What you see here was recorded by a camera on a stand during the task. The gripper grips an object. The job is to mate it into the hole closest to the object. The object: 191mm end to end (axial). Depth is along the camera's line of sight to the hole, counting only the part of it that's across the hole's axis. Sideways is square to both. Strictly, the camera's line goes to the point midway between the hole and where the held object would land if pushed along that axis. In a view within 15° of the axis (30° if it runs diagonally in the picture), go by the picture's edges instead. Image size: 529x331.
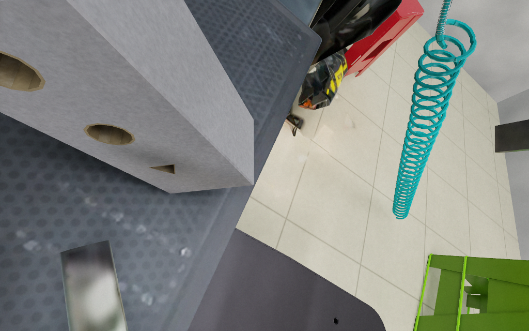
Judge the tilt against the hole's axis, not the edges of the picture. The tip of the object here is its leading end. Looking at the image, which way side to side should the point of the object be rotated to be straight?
Right
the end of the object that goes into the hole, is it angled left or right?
left
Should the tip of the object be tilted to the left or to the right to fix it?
The tip should be tilted to the right.
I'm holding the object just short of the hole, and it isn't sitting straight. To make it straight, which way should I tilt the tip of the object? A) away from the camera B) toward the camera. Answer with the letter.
A
